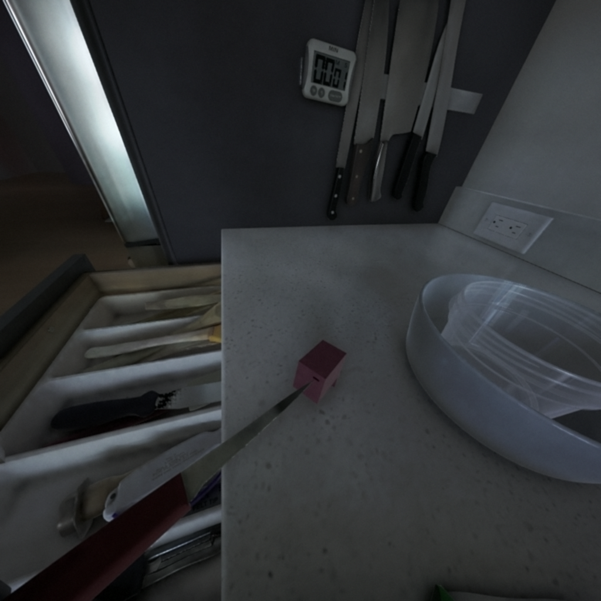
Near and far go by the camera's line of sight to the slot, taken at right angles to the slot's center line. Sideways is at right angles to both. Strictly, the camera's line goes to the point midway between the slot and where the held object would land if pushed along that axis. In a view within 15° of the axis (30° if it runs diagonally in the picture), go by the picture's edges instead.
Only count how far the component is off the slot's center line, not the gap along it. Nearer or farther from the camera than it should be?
nearer

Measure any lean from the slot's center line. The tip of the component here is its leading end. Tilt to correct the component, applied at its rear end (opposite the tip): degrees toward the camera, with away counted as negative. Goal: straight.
11°

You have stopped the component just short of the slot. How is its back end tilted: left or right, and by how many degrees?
Left, 8°
